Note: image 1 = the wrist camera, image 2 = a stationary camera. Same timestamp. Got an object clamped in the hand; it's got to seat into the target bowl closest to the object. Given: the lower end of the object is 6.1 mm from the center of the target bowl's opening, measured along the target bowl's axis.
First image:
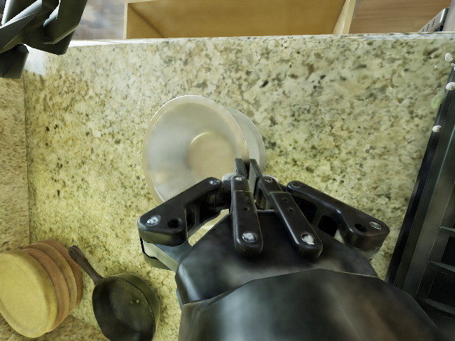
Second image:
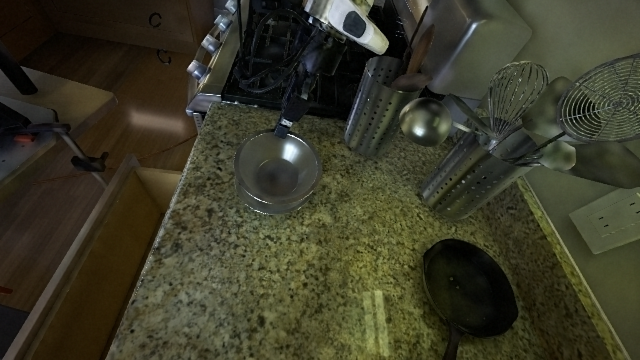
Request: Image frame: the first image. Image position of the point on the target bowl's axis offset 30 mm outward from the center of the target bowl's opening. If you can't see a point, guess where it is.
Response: (202, 160)
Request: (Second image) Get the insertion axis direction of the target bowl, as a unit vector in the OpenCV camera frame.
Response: [-0.18, 0.59, 0.79]
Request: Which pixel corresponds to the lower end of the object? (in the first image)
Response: (210, 160)
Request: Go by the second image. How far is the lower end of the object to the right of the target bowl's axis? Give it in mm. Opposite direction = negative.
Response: 1.5
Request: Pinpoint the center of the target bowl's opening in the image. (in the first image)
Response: (212, 158)
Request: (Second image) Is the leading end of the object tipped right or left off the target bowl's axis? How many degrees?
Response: Left, 2°
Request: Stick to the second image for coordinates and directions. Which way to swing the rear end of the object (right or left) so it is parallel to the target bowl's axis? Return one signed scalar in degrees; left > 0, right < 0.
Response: 2
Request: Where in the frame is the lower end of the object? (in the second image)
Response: (276, 177)
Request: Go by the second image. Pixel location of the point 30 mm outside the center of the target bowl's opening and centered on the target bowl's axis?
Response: (276, 169)
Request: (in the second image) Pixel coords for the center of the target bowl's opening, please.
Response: (275, 179)
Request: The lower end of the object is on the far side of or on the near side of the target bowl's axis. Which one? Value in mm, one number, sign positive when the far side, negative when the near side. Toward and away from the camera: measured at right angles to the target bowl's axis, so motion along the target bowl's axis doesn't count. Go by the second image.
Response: 0.5
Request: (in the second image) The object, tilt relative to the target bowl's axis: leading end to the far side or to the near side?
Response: Far side
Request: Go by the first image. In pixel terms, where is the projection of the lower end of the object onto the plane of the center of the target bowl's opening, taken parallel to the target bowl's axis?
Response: (212, 159)
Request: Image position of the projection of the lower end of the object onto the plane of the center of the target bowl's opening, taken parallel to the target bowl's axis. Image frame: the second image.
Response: (276, 179)
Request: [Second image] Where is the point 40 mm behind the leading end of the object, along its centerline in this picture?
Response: (278, 166)
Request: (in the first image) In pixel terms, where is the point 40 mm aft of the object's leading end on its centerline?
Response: (192, 163)
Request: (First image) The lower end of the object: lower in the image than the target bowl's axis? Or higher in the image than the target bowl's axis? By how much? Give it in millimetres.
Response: Lower, 1.6 mm
